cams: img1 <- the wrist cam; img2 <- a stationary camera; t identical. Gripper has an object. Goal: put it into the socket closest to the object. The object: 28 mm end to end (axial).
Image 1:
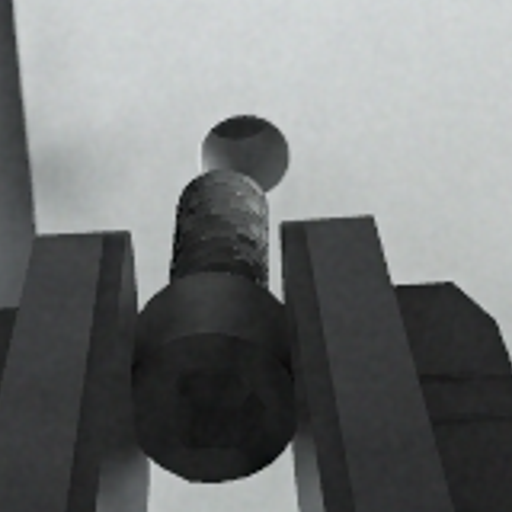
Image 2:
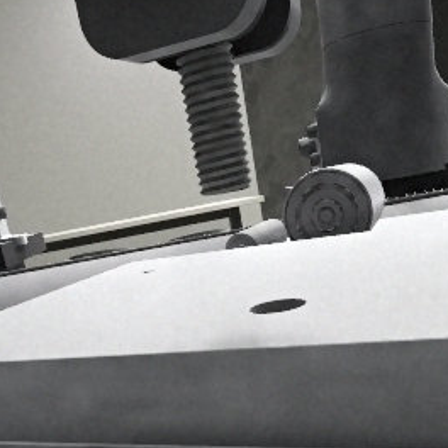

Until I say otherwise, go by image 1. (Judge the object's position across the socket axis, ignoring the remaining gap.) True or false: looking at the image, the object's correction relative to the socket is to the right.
True

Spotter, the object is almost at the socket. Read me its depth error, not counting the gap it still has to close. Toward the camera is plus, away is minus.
+4.5 mm

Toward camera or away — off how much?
4.5 mm toward the camera.

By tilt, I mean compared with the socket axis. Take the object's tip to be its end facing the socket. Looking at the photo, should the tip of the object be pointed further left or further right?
It should be pointed further left.
